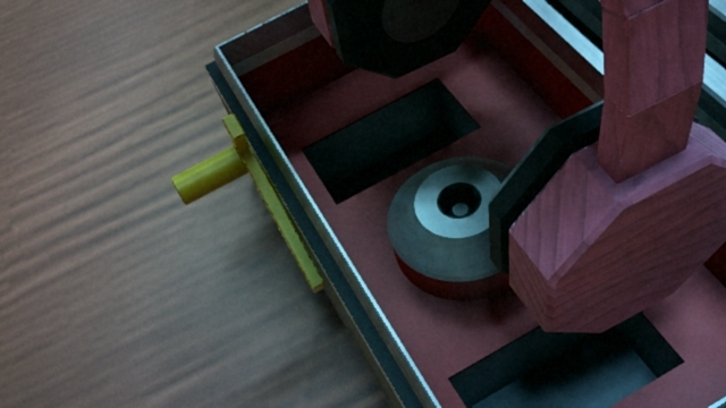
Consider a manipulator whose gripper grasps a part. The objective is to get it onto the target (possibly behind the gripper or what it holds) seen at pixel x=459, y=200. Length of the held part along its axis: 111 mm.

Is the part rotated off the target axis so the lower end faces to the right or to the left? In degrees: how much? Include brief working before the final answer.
Lower end at (494, 146)
30 mm back along its center line: (491, 55)
If it were straight, that would be at (483, 57)
The difference has a component of 8.6 px to the right
At about 4.77 px/mm, that's 8.6 / 4.77 = 1.8 mm
Its top leans asin(1.8 / 30) = 3° that way, so its lower end points to the left
Answer: 3 degrees left
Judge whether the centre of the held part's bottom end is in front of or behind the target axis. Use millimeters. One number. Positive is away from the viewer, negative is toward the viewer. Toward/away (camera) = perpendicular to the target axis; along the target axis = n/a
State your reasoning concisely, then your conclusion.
Lower end at (494, 146), target at (459, 200)
Gap along the axis ≈ 7.7 mm
Pushed straight on, it lands at (496, 166)
Its miss has a component of 27.8 px away from the viewer
Scale that way ≈ 3.23 px/mm
Offset = 27.8 / 3.23 = 8.6 mm
Answer: 8.6
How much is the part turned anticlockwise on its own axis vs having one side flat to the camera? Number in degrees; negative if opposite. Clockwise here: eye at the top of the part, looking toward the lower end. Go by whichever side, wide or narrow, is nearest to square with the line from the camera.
31
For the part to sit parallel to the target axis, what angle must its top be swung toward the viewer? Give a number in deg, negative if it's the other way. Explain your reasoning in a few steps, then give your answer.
If it were straight, the part would be seen about 40° from end-on
It's seen about 40° from end-on
Its top leans 40 - 40 = 0°
Answer: 0
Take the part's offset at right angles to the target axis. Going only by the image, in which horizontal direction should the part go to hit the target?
Leftward
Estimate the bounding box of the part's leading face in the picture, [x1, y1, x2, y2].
[356, 8, 679, 339]
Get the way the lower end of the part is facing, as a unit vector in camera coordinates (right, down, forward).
[0.14, 0.59, 0.79]
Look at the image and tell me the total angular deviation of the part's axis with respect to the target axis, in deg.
3
